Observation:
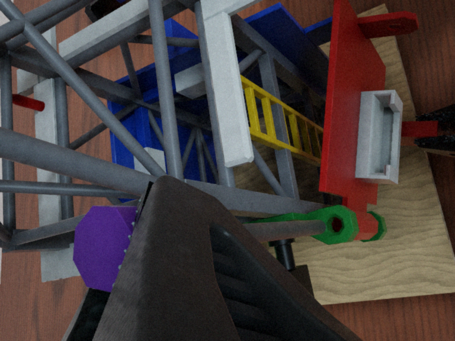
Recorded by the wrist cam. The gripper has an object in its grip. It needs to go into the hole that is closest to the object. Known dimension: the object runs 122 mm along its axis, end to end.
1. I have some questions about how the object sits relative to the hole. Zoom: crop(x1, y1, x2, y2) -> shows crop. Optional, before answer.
crop(280, 180, 380, 280)
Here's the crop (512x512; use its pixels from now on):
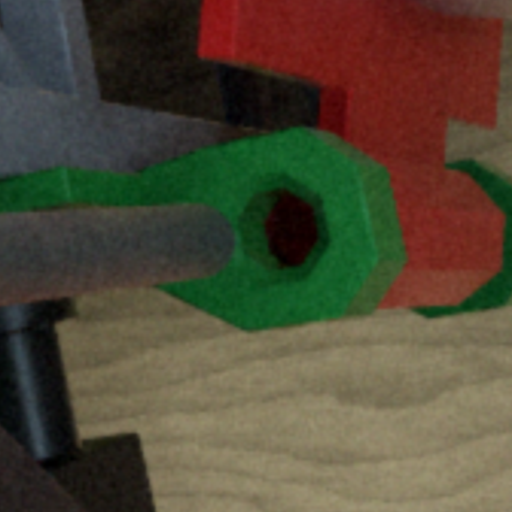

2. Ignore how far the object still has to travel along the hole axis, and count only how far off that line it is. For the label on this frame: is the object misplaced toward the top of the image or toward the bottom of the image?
Bottom

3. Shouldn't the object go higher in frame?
Yes

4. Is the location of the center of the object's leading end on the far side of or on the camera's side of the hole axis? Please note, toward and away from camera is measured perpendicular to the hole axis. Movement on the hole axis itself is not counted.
Far side

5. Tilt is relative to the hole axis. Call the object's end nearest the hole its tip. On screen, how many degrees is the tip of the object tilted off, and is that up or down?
3°, up
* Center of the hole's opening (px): (272,229)
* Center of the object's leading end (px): (222,238)
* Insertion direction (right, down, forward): [0.52, 0.13, 0.85]
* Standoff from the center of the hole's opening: 3 mm
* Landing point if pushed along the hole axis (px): (234,238)
